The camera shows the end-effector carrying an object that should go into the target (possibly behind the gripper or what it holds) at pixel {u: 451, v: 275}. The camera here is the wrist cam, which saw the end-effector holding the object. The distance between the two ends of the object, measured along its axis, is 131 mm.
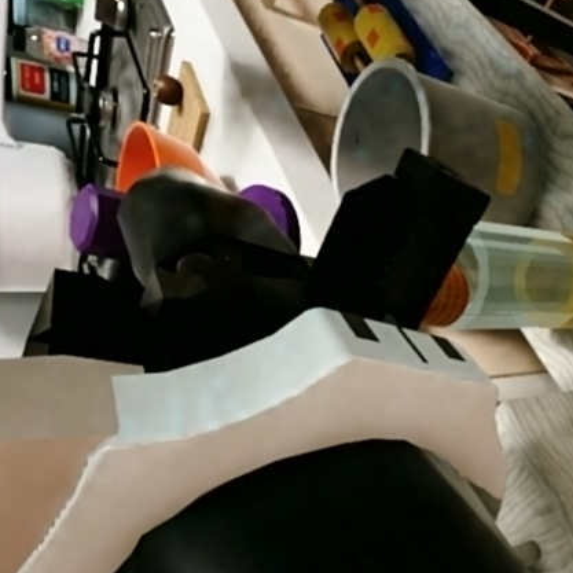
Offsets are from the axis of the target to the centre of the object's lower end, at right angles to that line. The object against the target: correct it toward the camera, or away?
away
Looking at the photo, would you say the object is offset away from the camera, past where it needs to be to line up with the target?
No
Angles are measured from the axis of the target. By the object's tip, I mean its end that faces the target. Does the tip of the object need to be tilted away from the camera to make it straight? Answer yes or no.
no
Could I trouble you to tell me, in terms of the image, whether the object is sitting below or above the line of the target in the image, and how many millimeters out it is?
Below, 9.0 mm
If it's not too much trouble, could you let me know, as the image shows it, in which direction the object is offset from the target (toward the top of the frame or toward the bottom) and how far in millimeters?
Toward the bottom of the frame, 9.0 mm
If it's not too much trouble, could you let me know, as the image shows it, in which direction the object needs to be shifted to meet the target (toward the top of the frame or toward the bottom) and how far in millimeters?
Toward the top of the frame, 9.0 mm
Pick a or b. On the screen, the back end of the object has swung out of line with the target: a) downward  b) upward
b
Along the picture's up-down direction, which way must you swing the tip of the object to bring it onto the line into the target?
Upward
